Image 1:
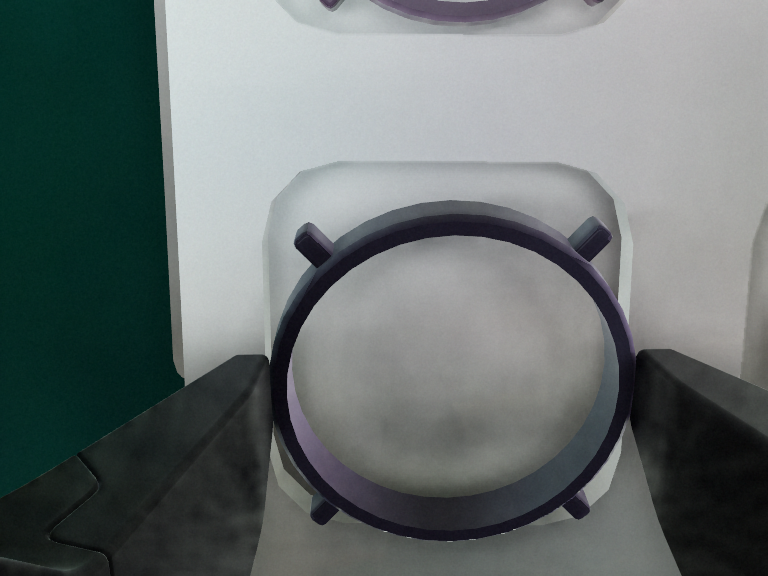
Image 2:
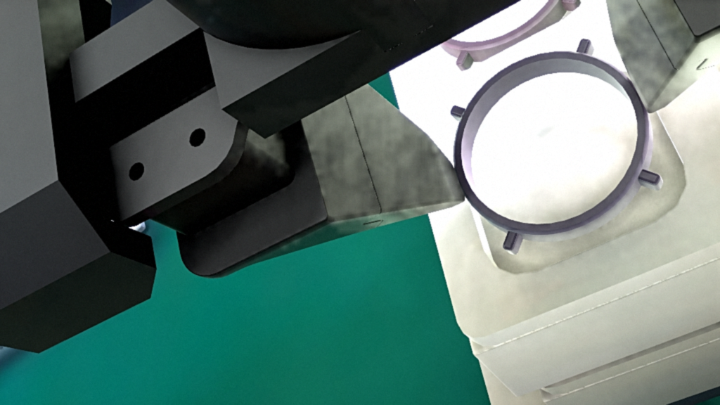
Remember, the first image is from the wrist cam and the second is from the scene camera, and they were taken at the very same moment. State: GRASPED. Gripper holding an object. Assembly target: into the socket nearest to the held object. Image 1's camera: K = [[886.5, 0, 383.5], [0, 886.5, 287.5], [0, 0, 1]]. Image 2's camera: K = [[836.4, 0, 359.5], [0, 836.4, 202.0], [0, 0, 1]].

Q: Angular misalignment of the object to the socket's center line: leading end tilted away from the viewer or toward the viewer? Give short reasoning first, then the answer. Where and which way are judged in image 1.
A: If it were straight, the object would be seen about 16° from end-on
It's seen about 27° from end-on
Its rear end leans 27 - 16 = 11° away from the viewer, so its leading end points toward the viewer
=> toward

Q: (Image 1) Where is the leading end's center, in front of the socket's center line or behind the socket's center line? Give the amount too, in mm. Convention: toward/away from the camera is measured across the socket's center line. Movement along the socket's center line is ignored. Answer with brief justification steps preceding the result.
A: Image 1: leading end at (448, 366), socket at (445, 347)
Image 2: leading end at (553, 150), socket at (560, 160)
Let g be the gap along the axis, d the offset away from image 1's camera, and s the offset to the right in image 1
s ≈ -0.2 mm
In image 1 it looks 2.4 mm out along the axis: 0.26 g + 0.97 d = 2.4
In image 2 it looks 2.8 mm out along the axis: 0.59 g - 0.8 d + 0.06 s = 2.8
Solving: g = 6.0 mm, d = 0.9 mm
=> behind, 0.9 mm

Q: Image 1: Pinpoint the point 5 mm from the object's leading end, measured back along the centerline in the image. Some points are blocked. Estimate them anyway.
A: (451, 383)

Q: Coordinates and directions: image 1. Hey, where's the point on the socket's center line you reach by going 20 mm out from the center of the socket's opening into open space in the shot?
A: (456, 390)

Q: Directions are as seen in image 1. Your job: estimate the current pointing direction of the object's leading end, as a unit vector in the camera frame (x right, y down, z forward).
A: [-0.01, -0.37, 0.93]

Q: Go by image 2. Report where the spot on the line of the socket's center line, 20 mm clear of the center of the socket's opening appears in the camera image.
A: (531, 116)

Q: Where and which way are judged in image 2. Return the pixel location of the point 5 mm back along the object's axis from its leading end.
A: (547, 142)

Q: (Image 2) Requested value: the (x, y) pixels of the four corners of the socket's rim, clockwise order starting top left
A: (446, 128), (622, 40), (704, 201), (493, 290)

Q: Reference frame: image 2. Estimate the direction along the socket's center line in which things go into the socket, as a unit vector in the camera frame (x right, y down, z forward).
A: [0.50, 0.46, 0.73]

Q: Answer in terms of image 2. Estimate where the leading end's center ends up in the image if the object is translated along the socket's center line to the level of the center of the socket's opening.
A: (561, 162)

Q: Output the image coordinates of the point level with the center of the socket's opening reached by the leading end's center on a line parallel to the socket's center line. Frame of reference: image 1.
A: (445, 354)

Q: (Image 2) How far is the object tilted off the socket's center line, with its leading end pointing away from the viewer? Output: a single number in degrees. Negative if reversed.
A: 11

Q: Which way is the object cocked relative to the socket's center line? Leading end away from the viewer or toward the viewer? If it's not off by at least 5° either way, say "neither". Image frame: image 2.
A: away

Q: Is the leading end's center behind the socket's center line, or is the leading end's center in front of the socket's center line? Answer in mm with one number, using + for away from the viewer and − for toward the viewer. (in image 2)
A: -0.9

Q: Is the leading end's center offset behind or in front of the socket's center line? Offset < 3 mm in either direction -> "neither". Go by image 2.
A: neither
